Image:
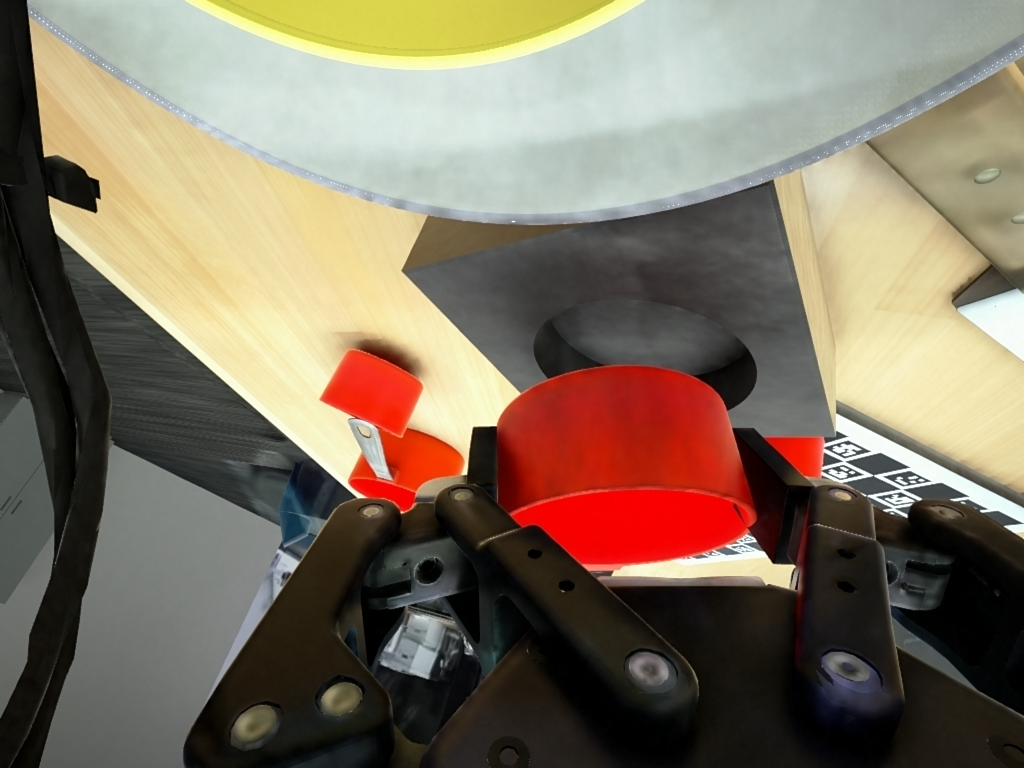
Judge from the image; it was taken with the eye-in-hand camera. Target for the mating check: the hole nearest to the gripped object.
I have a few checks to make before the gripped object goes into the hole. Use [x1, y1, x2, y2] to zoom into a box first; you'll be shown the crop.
[350, 190, 810, 650]
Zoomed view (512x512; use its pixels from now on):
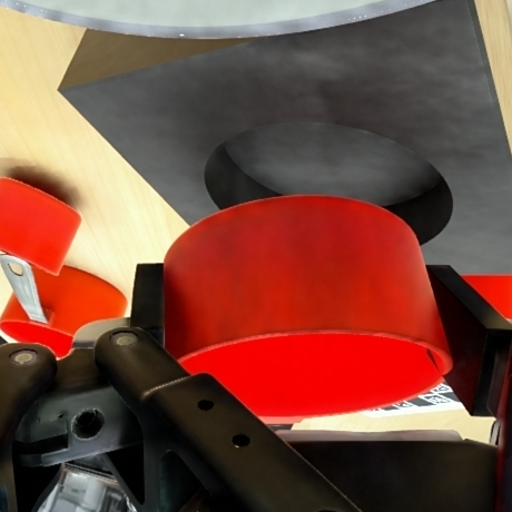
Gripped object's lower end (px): (286, 259)
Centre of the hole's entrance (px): (320, 200)
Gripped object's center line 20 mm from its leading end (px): (293, 325)
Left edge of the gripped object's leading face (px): (165, 264)
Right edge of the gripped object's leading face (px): (410, 254)
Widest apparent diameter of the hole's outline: 251 px
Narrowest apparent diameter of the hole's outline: 131 px
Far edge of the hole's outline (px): (308, 253)
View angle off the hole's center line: 58 deg
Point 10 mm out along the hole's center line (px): (315, 226)
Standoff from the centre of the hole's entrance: 28 mm
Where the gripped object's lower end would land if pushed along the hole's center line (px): (303, 178)
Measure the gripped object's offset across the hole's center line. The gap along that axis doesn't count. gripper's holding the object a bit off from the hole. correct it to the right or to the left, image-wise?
to the right
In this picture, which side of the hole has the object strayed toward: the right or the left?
It has strayed toward the left.
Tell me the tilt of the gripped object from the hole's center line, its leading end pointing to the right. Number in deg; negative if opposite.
-16
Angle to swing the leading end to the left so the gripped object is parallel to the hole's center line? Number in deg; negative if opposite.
-16
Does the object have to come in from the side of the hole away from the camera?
No
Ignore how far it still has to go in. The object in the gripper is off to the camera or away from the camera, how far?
To the camera, 10 mm.
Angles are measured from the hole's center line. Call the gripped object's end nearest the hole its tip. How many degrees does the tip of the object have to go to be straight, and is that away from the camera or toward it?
2°, toward the camera
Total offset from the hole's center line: 12 mm
